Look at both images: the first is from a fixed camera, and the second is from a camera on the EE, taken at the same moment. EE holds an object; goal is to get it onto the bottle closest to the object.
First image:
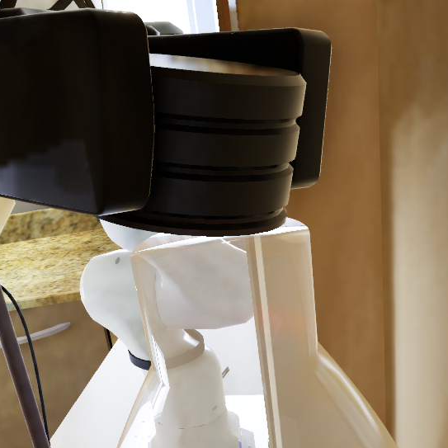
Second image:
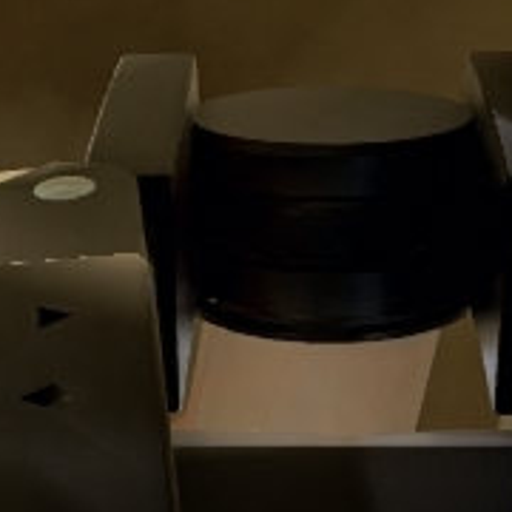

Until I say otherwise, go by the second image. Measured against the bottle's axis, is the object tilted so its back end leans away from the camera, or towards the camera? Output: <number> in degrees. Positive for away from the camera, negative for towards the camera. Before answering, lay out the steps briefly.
If it were straight, the object would be seen about 64° from end-on
It's seen about 72° from end-on
Its back end leans 72 - 64 = 8° away from the camera, so its lower end points towards the camera
So: 8
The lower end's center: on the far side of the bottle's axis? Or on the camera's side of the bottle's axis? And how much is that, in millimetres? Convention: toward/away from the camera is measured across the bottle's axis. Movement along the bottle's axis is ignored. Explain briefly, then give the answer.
The second image: lower end at [331, 294], bottle at [325, 301]
The first image: lower end at [182, 208], bottle at [218, 242]
Let g be the gap along the axis, d the offset away from the second image's camera, and s the offset to the right in the second image
s ≈ 0.4 mm
In the second image it looks 0.8 mm out along the axis: 0.9 g + 0.45 d = 0.8
In the first image it looks 5.6 mm out along the axis: 0.95 g - 0.24 d - 0.19 s = 5.6
Solving: g = 4.3 mm, d = -6.8 mm
So: 6.8 mm to the camera's side
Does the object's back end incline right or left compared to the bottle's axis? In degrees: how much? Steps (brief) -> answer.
Lower end at [331, 294]
10 mm back along its center line: [330, 199]
If it were straight, that would be at [350, 206]
The difference has a component of 20.3 px left
At about 10.07 px/mm, that's 20.3 / 10.07 = 2.0 mm
Its back end leans asin(2.0 / 10) = 12° that way, so its lower end points right
So: 12° left
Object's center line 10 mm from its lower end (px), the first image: [187, 134]
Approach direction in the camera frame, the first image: [0.15, 0.86, 0.49]
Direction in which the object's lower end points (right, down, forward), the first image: [-0.09, 0.88, 0.47]
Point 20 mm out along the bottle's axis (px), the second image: [362, 128]
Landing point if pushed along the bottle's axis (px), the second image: [323, 330]
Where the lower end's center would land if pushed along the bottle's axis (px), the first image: [186, 236]
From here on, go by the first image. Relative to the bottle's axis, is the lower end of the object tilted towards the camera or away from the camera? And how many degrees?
1° towards
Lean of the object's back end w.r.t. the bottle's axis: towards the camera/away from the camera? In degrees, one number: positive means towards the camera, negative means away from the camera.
-1
